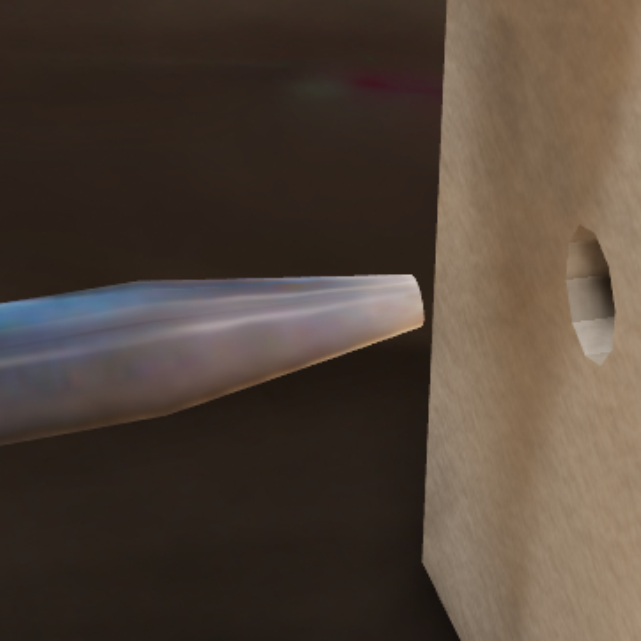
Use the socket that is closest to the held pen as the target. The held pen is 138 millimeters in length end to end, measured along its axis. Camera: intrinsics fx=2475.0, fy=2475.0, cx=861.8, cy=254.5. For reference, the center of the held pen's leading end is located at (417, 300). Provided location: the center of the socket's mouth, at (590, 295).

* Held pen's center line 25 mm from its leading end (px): (76, 364)
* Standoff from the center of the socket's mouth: 12.8 mm
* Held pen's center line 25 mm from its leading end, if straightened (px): (75, 342)
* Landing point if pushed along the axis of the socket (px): (577, 280)
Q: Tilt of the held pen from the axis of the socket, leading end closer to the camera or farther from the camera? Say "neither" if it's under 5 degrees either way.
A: neither
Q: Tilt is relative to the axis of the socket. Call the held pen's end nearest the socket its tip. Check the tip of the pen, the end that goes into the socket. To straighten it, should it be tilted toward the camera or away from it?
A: Away from it
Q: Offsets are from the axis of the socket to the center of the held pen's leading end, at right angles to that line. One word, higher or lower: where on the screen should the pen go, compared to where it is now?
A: lower
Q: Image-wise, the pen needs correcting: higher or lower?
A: Lower
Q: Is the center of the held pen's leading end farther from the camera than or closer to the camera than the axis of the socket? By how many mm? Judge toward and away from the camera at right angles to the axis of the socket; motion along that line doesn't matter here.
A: Farther, 2.6 mm
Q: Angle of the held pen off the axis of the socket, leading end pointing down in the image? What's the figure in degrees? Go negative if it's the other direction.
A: -3.7
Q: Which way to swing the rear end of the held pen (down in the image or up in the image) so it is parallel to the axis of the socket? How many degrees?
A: Up, 3.7 degrees
